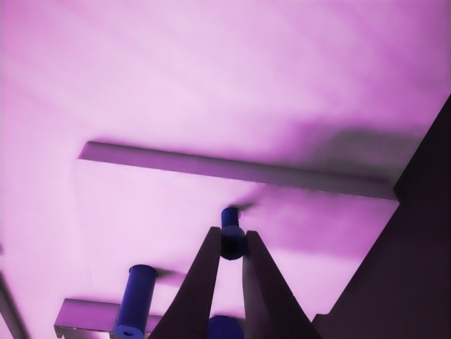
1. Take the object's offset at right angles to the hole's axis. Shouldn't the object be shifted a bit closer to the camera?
No

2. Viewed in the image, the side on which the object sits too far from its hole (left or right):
Left

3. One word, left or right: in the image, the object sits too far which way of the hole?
left

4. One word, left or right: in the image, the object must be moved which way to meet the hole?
right

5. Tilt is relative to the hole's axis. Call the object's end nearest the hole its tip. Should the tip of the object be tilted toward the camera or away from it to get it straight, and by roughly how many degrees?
Toward the camera, 17.0°

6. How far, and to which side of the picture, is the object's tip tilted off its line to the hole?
3.2° to the left

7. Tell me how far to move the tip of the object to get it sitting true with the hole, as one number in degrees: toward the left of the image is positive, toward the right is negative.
-3.2°

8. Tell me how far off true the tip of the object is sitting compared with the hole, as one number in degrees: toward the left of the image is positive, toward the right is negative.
3.2°
